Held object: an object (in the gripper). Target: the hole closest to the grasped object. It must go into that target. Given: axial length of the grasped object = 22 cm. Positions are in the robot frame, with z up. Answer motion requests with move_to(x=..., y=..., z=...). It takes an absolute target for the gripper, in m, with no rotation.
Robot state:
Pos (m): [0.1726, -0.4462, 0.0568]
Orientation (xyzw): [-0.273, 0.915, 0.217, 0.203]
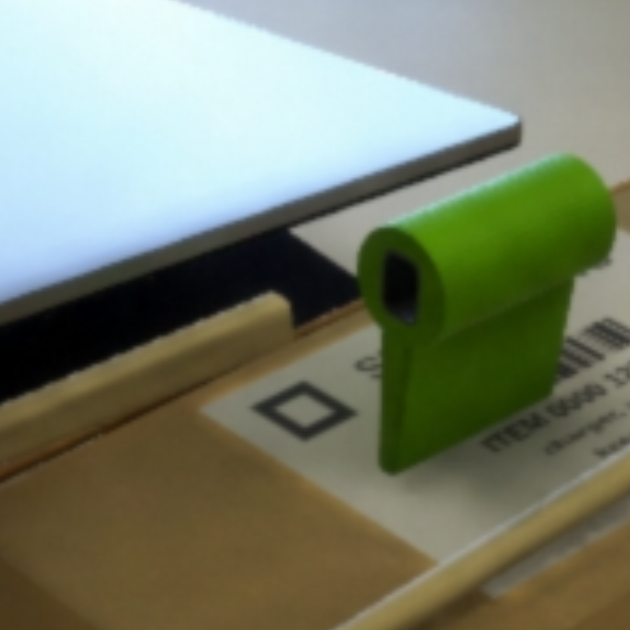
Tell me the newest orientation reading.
[-0.273, 0.915, 0.217, 0.203]
